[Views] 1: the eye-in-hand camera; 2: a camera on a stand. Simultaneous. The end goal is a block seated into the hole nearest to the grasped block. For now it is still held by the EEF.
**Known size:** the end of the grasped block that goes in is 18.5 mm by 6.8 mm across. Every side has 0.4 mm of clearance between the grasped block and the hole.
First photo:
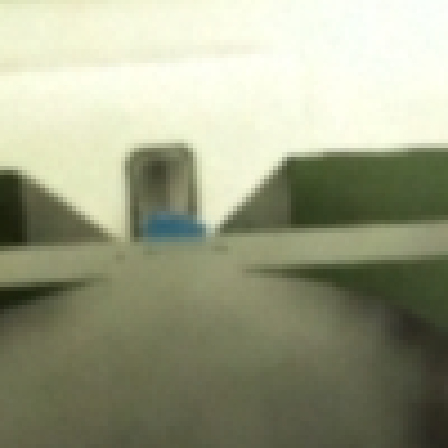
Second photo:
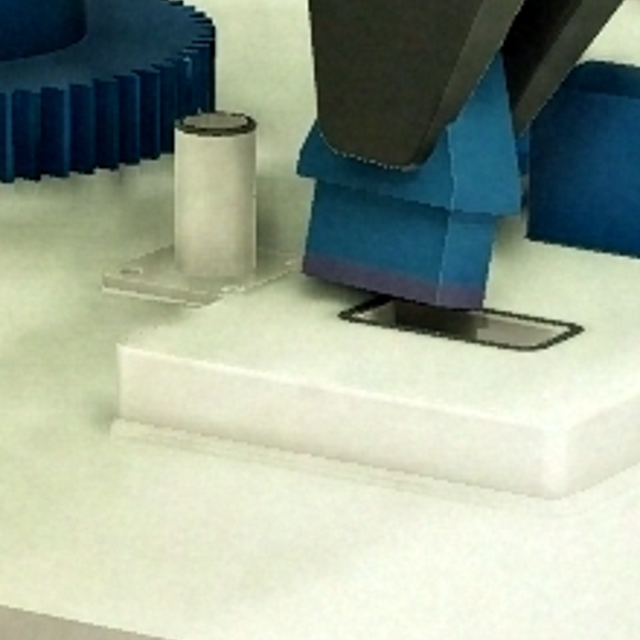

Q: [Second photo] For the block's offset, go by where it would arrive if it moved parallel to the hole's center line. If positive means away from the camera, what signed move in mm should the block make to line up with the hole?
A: -5 mm

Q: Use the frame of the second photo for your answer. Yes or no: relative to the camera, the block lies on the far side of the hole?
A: Yes

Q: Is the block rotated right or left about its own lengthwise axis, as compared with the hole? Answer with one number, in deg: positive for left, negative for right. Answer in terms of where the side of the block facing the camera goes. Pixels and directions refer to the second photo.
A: 12

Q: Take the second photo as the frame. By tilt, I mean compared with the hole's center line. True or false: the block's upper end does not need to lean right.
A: true

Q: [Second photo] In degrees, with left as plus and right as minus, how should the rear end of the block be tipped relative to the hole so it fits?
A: +9°

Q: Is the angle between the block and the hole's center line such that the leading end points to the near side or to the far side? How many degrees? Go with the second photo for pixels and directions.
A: Near side, 12°

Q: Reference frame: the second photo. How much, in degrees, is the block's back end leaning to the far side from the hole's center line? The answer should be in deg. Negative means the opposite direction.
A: 12
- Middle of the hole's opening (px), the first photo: [164, 215]
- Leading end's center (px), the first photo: [167, 265]
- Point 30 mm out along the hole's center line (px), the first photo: [218, 268]
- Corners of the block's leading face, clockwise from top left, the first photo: [154, 209], [195, 215], [178, 318], [138, 313]
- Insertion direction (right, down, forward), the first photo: [-0.38, -0.26, 0.89]
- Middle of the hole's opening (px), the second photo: [460, 322]
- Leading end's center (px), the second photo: [391, 292]
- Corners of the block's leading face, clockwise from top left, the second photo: [299, 275], [346, 279], [483, 310], [436, 306]
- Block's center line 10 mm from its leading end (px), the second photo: [407, 191]
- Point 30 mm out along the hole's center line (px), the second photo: [464, 20]
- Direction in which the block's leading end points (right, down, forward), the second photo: [-0.16, 0.99, 0.03]
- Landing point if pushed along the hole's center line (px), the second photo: [391, 308]
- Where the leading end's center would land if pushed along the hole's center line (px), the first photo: [164, 262]

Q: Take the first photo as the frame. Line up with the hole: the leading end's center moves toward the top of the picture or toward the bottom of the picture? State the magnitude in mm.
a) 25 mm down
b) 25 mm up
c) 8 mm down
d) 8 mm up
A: d

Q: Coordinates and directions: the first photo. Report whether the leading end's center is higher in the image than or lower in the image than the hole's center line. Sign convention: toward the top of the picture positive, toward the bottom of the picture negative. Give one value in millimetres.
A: -8

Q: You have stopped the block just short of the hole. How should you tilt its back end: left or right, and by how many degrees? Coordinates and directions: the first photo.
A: Right, 14°

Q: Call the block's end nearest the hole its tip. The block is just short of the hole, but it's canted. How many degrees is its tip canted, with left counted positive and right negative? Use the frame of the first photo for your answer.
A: -14°
